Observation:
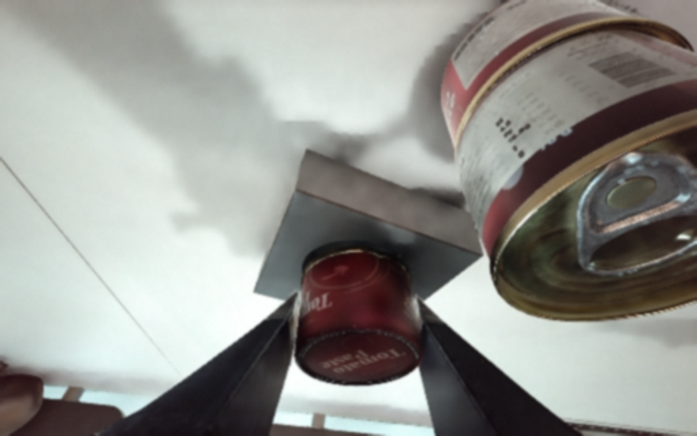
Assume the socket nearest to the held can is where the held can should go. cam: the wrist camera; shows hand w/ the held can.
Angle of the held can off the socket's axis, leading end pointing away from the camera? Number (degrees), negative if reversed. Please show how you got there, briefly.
If it were straight, the held can would be seen about 58° from end-on
It's seen about 53° from end-on
Its rear end leans 58 - 53 = 5° towards the camera, so its leading end points away from the camera
Final answer: 5

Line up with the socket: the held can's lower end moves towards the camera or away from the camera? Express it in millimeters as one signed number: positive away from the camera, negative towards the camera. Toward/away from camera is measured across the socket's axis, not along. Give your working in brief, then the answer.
Leading end at (356, 282), socket at (355, 275)
Gap along the axis ≈ 4.6 mm
Pushed straight in, it lands at (356, 275)
Its miss has a component of 0.0 px towards the camera
Scale that way ≈ 1.09 px/mm
Offset = 0.0 / 1.09 = 0.0 mm
Final answer: 0.0

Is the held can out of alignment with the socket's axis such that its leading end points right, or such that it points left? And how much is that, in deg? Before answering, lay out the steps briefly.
Leading end at (356, 282)
30 mm back along its center line: (358, 340)
If it were straight, that would be at (352, 343)
The difference has a component of 5.1 px right
At about 2.34 px/mm, that's 5.1 / 2.34 = 2.2 mm
Its rear end leans asin(2.2 / 30) = 4° that way, so its leading end points left
Final answer: left, 4°
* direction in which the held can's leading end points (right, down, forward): [-0.01, -0.65, 0.76]
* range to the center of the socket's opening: 15.7 cm
